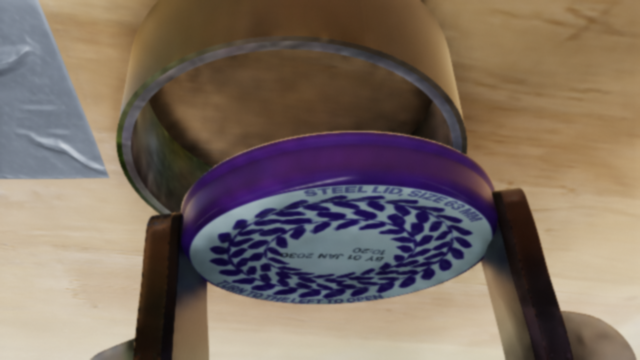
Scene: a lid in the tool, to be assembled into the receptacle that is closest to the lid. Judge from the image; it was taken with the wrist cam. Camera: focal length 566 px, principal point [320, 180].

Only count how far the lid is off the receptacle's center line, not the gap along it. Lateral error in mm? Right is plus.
10 mm

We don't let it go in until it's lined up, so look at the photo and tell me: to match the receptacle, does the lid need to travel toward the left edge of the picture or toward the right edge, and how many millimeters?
Toward the left edge, 10 mm

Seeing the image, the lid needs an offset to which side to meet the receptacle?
The left

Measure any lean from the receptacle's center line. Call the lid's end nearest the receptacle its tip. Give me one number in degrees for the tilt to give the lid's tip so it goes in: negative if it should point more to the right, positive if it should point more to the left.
-2°

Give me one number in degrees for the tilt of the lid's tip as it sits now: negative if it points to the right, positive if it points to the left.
+2°

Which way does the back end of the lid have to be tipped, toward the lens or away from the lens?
Toward the lens

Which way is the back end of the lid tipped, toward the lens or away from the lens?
Away from the lens

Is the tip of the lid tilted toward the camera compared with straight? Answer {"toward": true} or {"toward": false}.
{"toward": true}

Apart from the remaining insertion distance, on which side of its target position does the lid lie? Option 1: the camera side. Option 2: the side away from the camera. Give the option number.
1

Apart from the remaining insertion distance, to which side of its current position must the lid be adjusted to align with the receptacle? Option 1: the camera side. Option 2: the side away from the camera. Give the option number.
2
